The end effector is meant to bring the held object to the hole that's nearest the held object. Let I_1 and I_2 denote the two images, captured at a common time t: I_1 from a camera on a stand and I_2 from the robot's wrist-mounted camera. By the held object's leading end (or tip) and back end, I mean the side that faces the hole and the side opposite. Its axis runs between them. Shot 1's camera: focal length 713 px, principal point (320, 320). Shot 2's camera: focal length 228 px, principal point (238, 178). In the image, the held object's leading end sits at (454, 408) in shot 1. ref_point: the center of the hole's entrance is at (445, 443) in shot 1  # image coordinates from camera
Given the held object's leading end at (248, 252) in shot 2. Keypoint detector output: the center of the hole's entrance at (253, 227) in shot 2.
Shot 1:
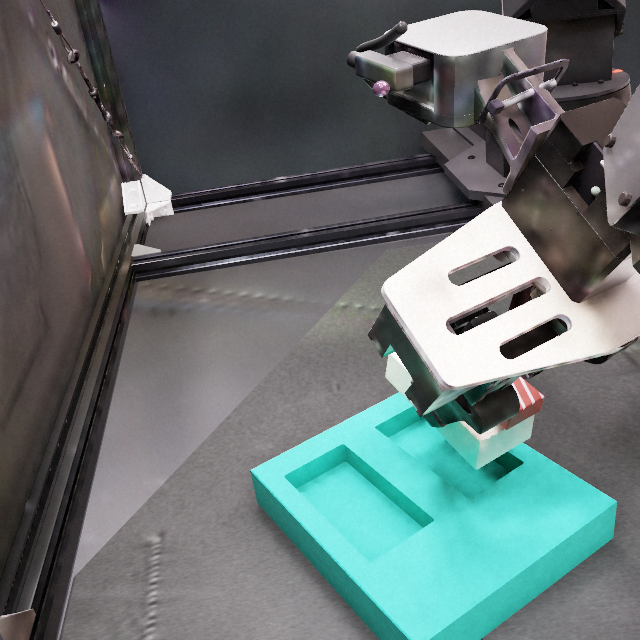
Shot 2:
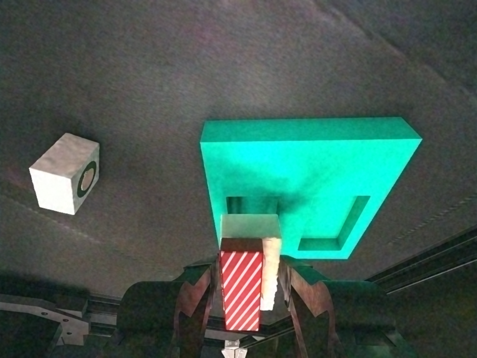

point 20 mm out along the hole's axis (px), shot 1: (444, 413)
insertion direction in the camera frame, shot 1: [0.12, 0.86, 0.49]
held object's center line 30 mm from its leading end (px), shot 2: (248, 291)
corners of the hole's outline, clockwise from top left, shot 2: (225, 196), (282, 196), (274, 250), (231, 250)
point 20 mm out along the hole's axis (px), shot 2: (253, 250)
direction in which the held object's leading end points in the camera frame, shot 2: [0.03, -0.51, 0.86]
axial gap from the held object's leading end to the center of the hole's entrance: 22.9 mm
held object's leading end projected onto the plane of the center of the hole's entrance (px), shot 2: (248, 224)
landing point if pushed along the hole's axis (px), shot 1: (455, 443)
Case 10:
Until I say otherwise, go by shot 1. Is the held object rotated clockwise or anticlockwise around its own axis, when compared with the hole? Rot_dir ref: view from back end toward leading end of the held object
clockwise
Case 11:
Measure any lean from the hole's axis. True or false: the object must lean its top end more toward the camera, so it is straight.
False
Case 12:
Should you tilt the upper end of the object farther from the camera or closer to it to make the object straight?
farther
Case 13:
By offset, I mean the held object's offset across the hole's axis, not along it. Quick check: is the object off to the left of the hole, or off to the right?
It's off to the right.
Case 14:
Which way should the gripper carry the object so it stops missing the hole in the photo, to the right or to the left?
It should carry it to the left.
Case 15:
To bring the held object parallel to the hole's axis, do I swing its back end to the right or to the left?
left
